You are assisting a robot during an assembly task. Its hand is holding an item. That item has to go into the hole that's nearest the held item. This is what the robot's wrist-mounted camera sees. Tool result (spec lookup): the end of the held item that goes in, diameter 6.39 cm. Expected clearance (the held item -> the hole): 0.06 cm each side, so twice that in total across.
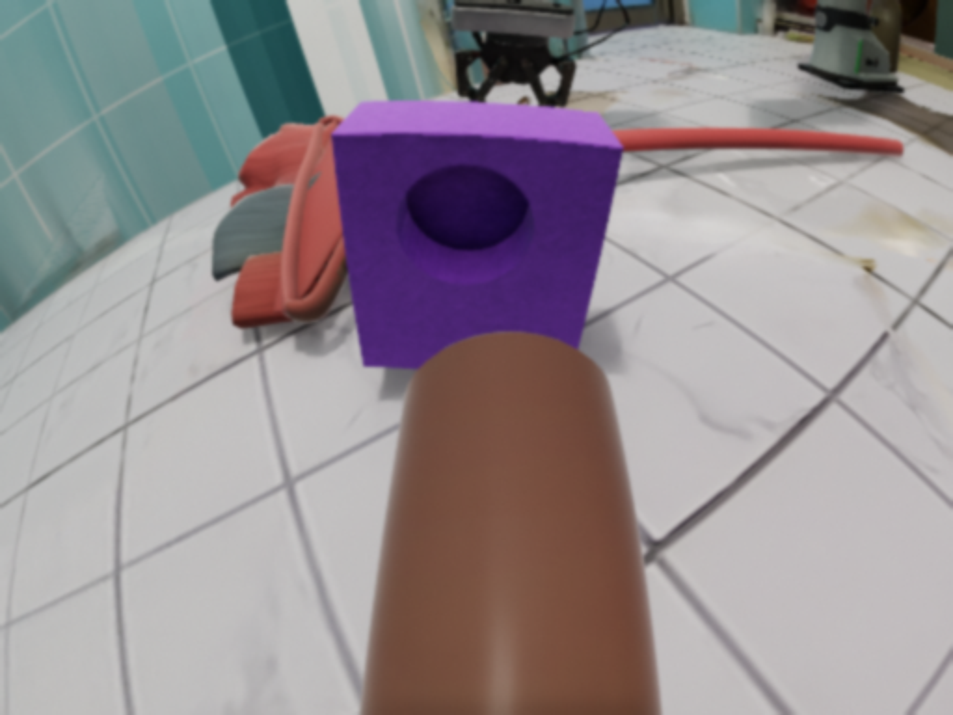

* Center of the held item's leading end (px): [508, 405]
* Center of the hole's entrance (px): [464, 228]
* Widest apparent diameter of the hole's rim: 138 px
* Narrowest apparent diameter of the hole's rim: 119 px
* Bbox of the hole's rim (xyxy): [396, 164, 534, 284]
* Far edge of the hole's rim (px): [464, 284]
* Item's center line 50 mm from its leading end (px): [510, 557]
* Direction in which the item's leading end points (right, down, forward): [0.03, -0.69, 0.72]
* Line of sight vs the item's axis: 49°
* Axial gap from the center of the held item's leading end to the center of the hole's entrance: 104.6 mm
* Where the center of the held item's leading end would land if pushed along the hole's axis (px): [502, 233]

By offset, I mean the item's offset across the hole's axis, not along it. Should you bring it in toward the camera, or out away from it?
In toward the camera

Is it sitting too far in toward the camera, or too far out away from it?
Too far out away from it

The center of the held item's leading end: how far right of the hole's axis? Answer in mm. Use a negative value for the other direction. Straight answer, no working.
17.8

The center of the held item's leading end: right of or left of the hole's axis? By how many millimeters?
Right, 17.8 mm

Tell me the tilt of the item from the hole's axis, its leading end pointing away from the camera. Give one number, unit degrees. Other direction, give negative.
1

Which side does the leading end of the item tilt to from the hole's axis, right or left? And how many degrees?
0°
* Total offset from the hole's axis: 18.0 mm
